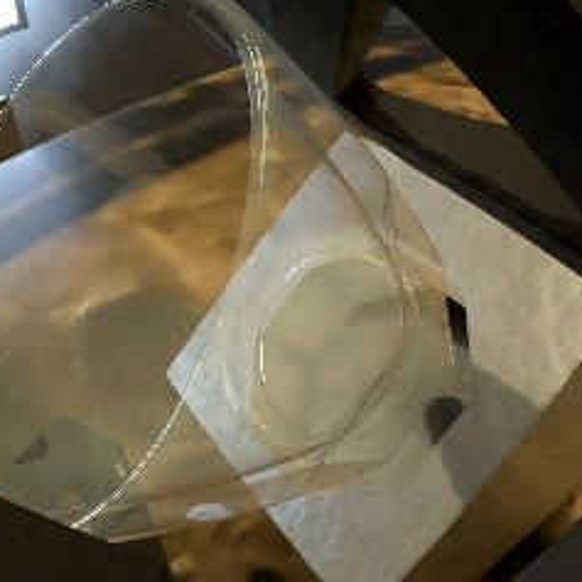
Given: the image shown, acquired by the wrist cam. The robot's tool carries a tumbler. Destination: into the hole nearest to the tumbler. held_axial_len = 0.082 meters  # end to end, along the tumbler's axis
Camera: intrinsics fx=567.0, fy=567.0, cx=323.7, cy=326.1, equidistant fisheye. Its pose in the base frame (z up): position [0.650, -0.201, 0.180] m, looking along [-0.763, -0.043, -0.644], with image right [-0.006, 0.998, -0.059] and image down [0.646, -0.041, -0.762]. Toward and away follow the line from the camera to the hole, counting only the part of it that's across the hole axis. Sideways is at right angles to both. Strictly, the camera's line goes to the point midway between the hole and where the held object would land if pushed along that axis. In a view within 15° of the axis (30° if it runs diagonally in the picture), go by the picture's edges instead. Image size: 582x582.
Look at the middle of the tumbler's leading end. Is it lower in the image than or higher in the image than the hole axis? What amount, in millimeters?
3.7 mm higher
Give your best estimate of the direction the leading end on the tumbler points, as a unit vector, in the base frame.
[-0.52, 0.47, -0.72]
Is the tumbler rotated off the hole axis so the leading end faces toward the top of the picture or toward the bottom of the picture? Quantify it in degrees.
6° up
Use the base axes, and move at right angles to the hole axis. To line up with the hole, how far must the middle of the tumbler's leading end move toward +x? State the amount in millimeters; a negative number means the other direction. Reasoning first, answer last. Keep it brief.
Move toward the bottom of the picture ≈ 3.7 mm, along [0.58, -0.53, -0.61]
Move away from the viewer ≈ 5.2 mm, along [-0.72, -0.69, -0.09]
x: 3.7 × 0.58 + 5.2 × -0.72 = -1.6 mm
Answer: -1.6
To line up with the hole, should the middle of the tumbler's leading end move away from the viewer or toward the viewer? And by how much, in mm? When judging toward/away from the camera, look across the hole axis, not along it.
5.2 mm away
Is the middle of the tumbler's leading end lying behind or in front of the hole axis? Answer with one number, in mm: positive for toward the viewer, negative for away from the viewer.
5.2
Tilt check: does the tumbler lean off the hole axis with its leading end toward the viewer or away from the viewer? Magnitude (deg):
7° away
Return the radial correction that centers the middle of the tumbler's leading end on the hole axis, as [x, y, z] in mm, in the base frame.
[-1.6, -5.5, -2.7]
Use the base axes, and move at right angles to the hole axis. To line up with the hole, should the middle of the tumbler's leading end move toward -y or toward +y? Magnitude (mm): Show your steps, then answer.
Move toward the bottom of the picture ≈ 3.7 mm, along [0.58, -0.53, -0.61]
Move away from the viewer ≈ 5.2 mm, along [-0.72, -0.69, -0.09]
y: 3.7 × -0.53 + 5.2 × -0.69 = -5.5 mm
Answer: 5.5 mm -y
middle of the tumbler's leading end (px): (337, 342)
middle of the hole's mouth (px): (349, 366)
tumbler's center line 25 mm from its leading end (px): (277, 321)
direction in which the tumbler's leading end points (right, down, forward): [0.51, 0.19, 0.84]
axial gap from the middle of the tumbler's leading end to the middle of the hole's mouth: 16.4 mm
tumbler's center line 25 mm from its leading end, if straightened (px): (274, 304)
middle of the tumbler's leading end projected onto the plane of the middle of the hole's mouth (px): (370, 362)
